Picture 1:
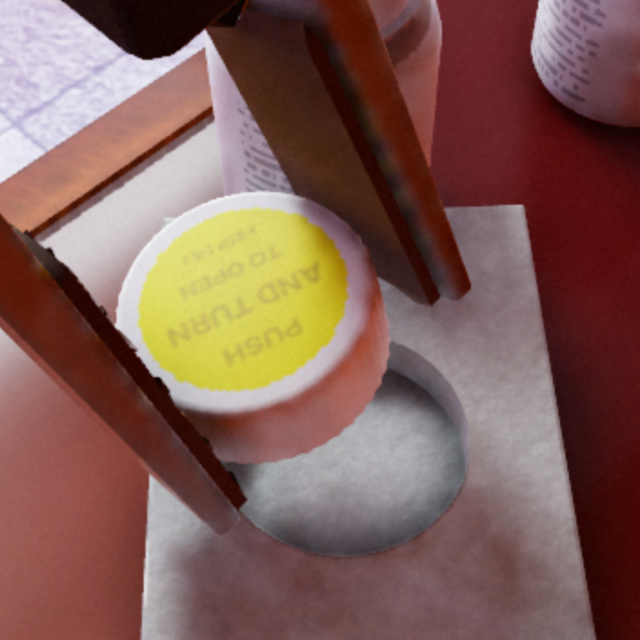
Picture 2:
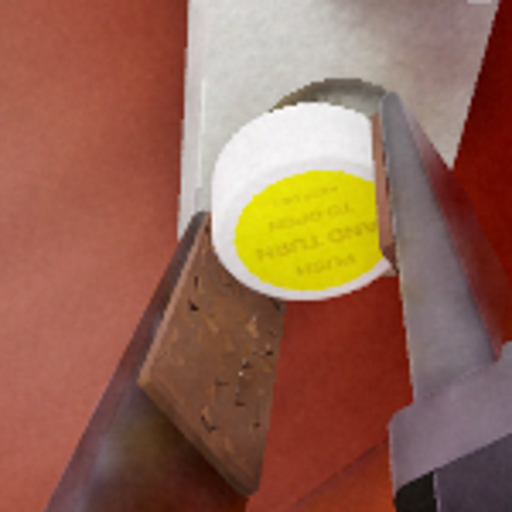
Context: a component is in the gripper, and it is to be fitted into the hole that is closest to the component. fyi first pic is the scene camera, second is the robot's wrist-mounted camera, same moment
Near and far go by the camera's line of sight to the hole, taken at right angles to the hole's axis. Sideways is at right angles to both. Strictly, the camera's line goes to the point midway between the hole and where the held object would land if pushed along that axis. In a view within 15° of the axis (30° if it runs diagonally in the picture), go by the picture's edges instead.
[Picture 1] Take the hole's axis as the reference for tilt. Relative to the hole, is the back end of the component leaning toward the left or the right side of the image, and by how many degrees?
Toward the left side, 9 degrees
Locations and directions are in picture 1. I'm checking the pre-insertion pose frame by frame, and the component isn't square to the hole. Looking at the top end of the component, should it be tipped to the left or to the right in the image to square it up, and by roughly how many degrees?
To the right, about 9°
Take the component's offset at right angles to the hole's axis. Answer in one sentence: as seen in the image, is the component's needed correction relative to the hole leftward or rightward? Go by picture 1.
Its needed correction is rightward.
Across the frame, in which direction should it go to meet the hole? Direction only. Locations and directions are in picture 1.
right
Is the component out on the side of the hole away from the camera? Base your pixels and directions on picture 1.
Yes
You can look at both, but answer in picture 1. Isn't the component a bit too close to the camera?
No
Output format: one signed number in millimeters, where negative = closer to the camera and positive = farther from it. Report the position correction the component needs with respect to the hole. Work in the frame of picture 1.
-6.2
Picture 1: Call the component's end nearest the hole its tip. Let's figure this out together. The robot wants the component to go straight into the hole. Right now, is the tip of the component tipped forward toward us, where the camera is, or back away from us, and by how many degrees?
Back away from us, 3 degrees.
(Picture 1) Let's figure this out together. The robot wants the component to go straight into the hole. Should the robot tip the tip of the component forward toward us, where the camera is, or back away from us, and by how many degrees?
Forward toward us, 3 degrees.
